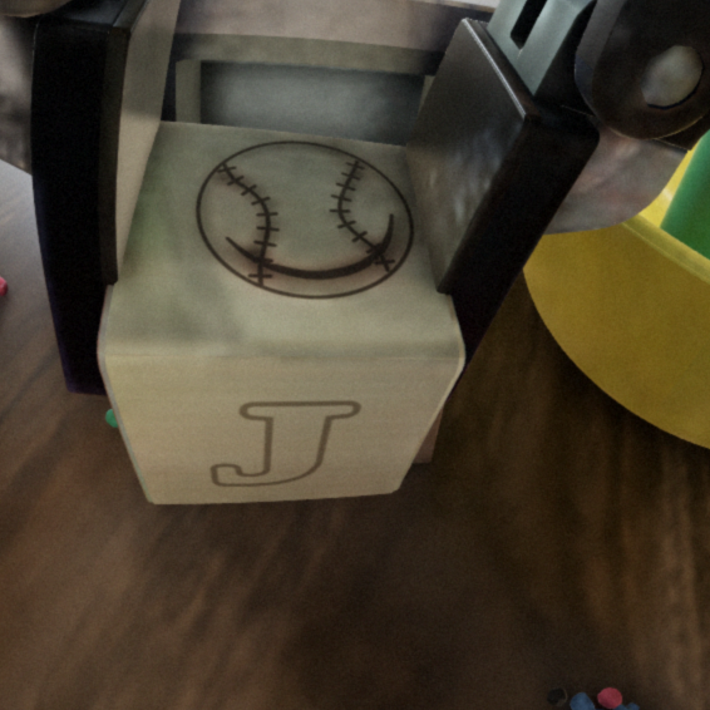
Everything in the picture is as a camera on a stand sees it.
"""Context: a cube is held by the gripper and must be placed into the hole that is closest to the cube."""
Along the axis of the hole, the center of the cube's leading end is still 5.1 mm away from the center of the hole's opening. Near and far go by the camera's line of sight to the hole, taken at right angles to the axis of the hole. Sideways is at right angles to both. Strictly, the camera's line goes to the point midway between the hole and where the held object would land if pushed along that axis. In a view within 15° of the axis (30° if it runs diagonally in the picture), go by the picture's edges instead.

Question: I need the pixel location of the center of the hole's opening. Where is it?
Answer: (301, 184)

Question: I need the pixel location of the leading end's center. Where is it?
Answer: (269, 225)

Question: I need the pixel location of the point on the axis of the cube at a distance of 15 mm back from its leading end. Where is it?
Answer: (270, 322)

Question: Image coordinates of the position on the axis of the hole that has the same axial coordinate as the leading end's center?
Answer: (299, 206)

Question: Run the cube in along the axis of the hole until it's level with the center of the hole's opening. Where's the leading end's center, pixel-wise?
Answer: (272, 203)

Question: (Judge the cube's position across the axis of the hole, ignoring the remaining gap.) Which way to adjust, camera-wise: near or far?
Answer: Near.

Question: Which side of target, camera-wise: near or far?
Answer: Far.

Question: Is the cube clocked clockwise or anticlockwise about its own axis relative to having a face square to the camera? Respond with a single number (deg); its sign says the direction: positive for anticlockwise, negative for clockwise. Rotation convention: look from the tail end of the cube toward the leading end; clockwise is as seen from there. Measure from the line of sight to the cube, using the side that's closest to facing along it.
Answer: -5

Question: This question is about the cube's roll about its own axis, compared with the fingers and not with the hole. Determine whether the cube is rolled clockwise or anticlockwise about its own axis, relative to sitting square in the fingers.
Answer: anticlockwise

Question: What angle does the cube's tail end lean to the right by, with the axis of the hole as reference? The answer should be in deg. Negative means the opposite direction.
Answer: 4

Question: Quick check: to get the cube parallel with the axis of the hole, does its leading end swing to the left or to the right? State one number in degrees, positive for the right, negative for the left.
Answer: 4

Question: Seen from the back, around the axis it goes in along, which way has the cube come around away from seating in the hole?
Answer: Clockwise

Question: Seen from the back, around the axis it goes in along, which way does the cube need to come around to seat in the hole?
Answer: Counterclockwise

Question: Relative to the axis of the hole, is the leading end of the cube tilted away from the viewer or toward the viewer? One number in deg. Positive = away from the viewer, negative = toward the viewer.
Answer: -8

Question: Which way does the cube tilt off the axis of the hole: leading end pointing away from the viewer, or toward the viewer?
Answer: toward
